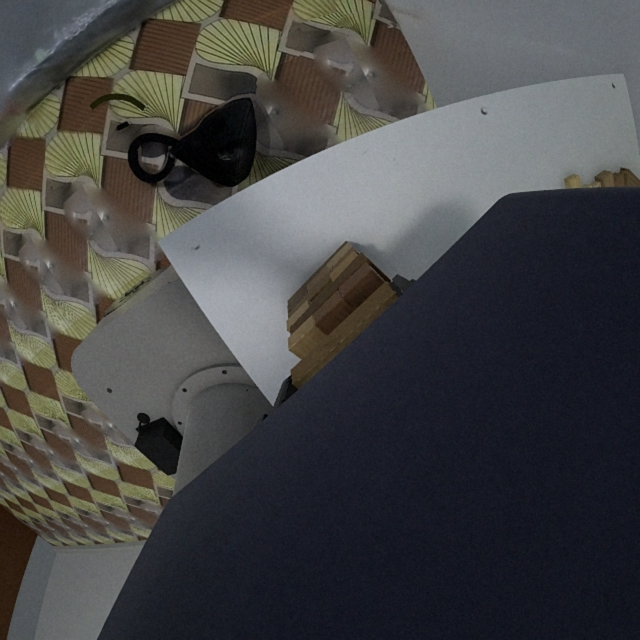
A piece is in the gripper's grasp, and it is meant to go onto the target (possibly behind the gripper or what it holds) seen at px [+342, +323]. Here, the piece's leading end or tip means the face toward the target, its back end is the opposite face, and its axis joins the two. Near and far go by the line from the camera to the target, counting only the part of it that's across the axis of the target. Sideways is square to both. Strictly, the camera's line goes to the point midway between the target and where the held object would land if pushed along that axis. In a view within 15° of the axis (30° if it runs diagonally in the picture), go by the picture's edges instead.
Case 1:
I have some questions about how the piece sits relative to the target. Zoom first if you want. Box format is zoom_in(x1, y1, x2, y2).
zoom_in(240, 240, 450, 450)
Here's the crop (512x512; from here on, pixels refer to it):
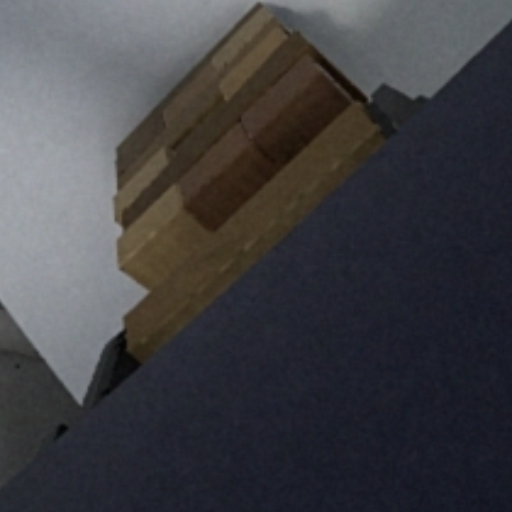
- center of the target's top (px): (250, 203)
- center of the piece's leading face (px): (269, 243)
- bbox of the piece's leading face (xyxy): [120, 97, 420, 367]
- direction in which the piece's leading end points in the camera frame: [-0.13, -0.47, 0.87]
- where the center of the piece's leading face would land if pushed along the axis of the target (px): (250, 197)
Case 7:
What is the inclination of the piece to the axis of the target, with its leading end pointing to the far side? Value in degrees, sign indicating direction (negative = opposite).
-1
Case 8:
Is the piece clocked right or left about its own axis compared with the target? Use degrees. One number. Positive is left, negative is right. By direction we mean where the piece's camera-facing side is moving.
-1
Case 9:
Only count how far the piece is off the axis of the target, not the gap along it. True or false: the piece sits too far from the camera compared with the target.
False
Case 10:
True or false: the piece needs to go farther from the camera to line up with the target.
True
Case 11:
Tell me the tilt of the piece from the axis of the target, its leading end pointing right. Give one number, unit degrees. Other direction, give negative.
0
